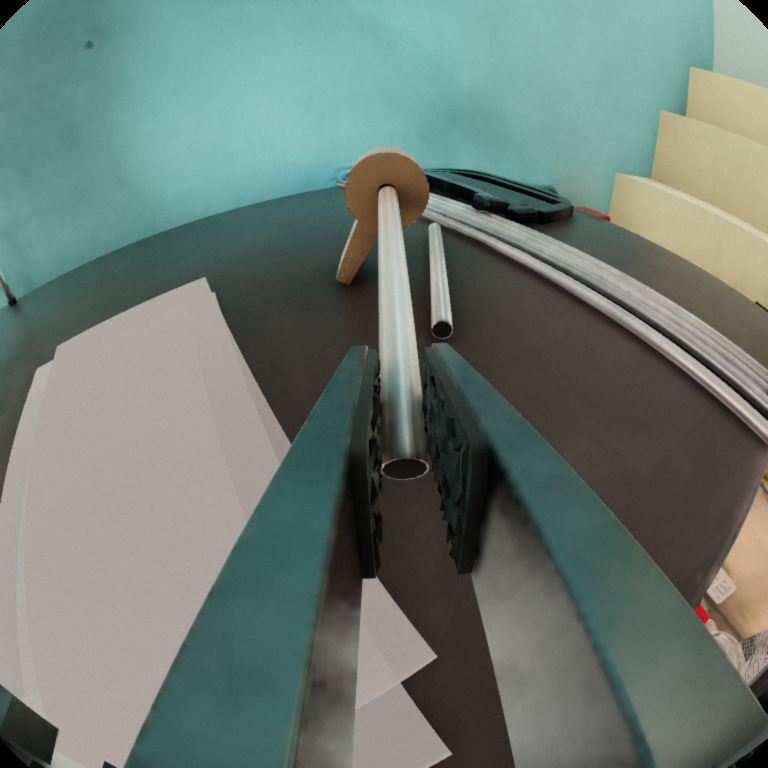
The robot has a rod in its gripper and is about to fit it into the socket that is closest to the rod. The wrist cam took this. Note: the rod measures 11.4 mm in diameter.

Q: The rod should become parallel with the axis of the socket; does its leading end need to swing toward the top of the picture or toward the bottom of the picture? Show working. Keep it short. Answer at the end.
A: Leading end at (387, 194)
50 mm back along its center line: (390, 228)
If it were straight, that would be at (389, 216)
The difference has a component of 12.3 px toward the bottom of the picture
At about 1.94 px/mm, that's 12.3 / 1.94 = 6.3 mm
Its tail end leans asin(6.3 / 50) = 7° that way, so its leading end points toward the top of the picture
So: Down
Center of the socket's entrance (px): (386, 193)
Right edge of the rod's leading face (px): (397, 194)
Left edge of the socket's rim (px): (376, 193)
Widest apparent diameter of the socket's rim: 20 px
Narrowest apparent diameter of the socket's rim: 19 px
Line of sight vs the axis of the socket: 12 degrees

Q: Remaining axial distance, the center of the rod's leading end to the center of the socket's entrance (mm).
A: Unclear when looking along the axis: probably 0 to 21 mm. A side view would settle it.
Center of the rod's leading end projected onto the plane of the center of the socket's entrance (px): (387, 193)
